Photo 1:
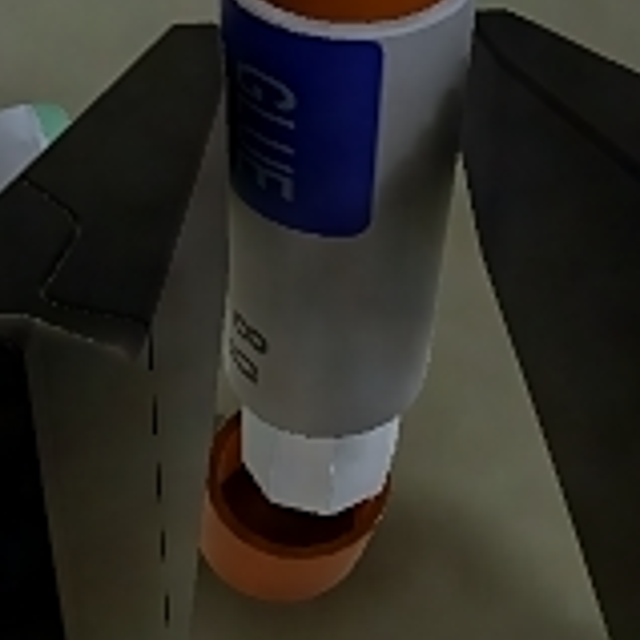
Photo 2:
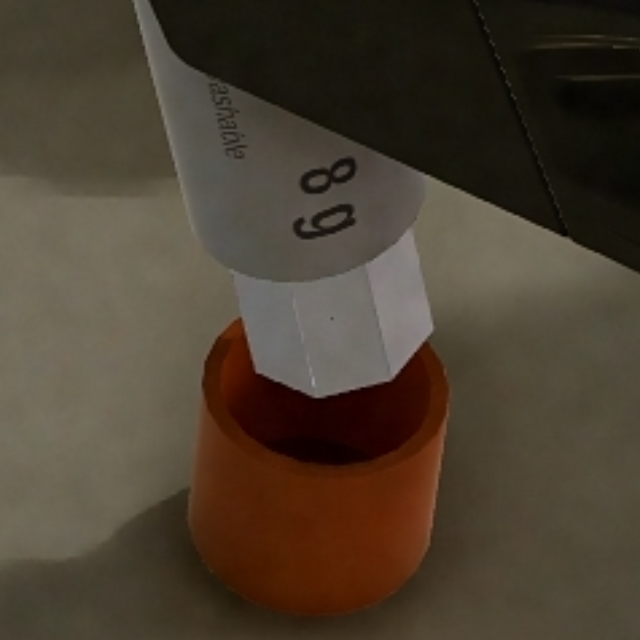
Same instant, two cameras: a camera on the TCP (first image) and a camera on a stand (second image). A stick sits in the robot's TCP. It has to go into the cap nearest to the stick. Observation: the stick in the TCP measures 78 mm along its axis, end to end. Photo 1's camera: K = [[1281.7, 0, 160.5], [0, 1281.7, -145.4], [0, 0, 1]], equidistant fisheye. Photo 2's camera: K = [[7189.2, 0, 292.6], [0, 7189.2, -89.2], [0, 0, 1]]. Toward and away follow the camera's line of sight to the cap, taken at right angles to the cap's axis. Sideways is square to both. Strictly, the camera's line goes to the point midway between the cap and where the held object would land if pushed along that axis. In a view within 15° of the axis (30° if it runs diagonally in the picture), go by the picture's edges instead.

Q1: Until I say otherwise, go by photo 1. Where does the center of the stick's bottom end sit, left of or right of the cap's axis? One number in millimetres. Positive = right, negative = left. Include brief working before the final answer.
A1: Bottom at (319, 453), cap at (298, 473)
Gap along the axis ≈ 6.4 mm
Pushed straight in, it lands at (311, 474)
Its miss has a component of 12.6 px right
Scale that way ≈ 8.69 px/mm
Offset = 12.6 / 8.69 = 1.4 mm
Answer: +1.4
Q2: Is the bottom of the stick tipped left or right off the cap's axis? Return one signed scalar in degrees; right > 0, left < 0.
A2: +9
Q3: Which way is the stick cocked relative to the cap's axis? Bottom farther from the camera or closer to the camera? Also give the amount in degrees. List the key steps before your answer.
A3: If it were straight, the stick would be seen about 24° from end-on
It's seen about 36° from end-on
Its back end leans 36 - 24 = 12° farther from the camera, so its bottom points closer to the camera
Answer: 12° closer
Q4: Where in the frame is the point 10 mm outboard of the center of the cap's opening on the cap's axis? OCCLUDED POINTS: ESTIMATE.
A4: (309, 440)
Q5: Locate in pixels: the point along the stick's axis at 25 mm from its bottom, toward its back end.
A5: (330, 305)
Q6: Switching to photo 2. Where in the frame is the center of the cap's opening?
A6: (326, 386)
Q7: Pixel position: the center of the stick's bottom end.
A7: (338, 323)
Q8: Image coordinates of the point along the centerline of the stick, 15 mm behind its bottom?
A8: (310, 205)
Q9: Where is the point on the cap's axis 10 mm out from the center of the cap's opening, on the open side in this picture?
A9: (336, 307)
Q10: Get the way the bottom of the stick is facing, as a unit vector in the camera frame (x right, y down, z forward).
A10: [0.16, 0.70, 0.69]
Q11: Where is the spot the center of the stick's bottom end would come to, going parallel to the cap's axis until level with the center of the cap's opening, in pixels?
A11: (331, 374)
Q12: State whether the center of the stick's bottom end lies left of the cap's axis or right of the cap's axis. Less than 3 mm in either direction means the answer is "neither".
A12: neither
